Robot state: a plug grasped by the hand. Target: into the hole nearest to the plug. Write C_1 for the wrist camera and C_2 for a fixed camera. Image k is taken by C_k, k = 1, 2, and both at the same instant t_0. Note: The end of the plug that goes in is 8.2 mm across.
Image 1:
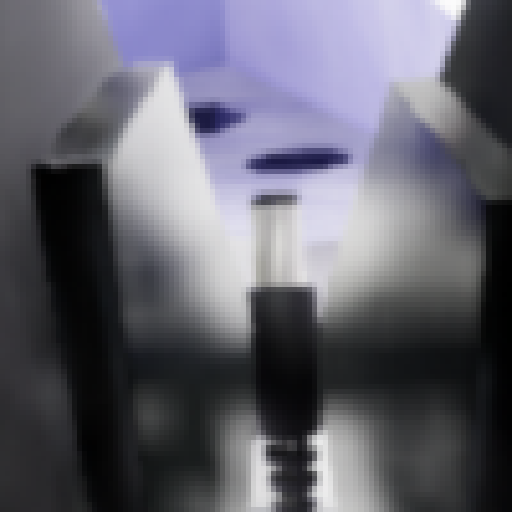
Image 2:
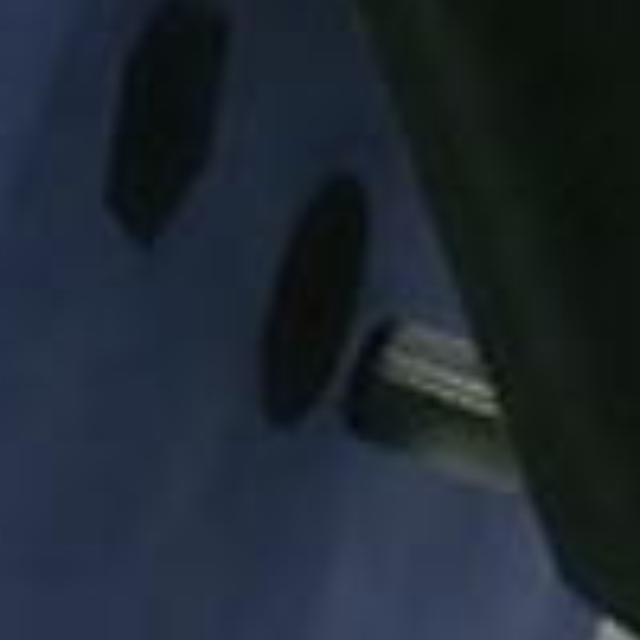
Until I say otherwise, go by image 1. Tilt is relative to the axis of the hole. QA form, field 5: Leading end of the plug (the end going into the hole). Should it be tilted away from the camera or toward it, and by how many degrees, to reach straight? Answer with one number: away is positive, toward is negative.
6°
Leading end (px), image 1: (274, 195)
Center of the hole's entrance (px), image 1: (298, 162)
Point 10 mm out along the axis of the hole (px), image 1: (304, 251)
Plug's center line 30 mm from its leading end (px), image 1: (291, 462)
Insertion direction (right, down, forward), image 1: [-0.07, -0.99, 0.08]
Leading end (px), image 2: (364, 373)
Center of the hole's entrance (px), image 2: (316, 299)
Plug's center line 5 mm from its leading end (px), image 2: (471, 411)
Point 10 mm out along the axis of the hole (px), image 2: (529, 356)
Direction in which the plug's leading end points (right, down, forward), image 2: [-0.89, -0.31, 0.34]
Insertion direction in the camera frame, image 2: [-0.88, -0.24, 0.41]
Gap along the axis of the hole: 3.5 mm
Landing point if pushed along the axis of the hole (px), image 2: (291, 353)
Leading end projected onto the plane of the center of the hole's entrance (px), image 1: (272, 165)
